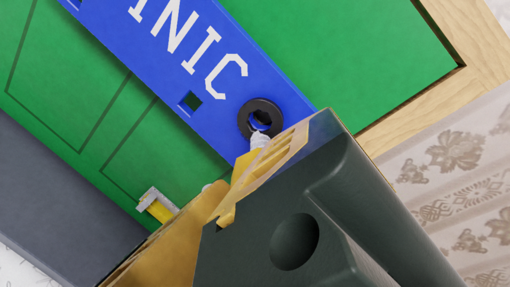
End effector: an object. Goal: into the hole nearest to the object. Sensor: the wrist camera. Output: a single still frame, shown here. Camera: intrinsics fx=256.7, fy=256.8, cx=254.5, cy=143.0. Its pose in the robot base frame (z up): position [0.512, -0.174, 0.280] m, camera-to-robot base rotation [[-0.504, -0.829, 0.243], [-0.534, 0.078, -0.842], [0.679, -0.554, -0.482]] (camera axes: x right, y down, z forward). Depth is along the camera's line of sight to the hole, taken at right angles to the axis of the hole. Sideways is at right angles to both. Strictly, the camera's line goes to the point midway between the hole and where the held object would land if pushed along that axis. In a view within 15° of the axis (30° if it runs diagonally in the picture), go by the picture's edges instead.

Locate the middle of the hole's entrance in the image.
[259, 122]
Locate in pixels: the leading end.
[260, 138]
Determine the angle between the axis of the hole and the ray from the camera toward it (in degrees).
26°
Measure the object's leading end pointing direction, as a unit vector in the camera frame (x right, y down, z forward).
[-0.01, -0.53, 0.85]
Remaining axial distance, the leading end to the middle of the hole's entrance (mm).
2.3 mm
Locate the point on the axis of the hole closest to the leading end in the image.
[258, 124]
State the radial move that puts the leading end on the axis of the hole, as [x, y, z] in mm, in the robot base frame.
[5.3, 2.8, 4.8]
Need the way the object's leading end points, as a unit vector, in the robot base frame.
[0.65, -0.75, -0.13]
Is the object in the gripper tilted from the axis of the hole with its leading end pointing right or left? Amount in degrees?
left, 15°
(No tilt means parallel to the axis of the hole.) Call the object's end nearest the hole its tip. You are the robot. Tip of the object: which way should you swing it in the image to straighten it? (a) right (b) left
a
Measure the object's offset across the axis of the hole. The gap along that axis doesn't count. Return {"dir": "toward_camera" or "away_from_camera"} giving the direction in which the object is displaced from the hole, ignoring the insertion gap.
{"dir": "away_from_camera"}
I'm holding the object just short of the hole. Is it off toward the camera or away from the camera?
It's off away from the camera.
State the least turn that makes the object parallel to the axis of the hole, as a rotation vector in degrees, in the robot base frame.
[-6, -3, -13]
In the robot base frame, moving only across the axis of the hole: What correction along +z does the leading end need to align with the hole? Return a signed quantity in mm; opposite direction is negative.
+4.8
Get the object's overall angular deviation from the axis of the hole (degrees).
15°
